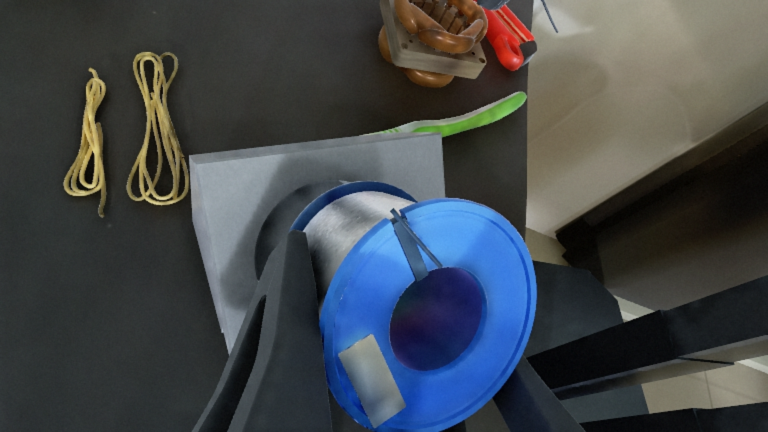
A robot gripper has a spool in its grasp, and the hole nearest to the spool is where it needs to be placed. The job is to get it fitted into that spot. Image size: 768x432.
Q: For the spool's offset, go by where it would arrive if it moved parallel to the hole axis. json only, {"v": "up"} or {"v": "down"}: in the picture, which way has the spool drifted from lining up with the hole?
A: {"v": "up"}
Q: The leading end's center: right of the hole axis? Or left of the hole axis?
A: Right
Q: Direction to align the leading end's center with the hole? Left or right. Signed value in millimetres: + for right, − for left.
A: -1.4
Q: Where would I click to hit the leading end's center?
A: (362, 264)
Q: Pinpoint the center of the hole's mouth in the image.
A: (330, 254)
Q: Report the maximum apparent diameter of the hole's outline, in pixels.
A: 151
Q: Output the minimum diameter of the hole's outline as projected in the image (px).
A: 136
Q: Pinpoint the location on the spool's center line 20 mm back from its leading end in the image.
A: (393, 287)
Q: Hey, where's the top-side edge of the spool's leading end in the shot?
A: (362, 180)
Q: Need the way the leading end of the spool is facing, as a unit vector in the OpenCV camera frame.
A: [-0.42, -0.18, 0.89]
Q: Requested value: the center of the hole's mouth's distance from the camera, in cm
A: 14.6 cm
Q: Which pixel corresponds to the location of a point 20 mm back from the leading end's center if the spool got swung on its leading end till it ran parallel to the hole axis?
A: (394, 286)
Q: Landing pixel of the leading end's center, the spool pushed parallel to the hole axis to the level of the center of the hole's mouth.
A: (334, 244)
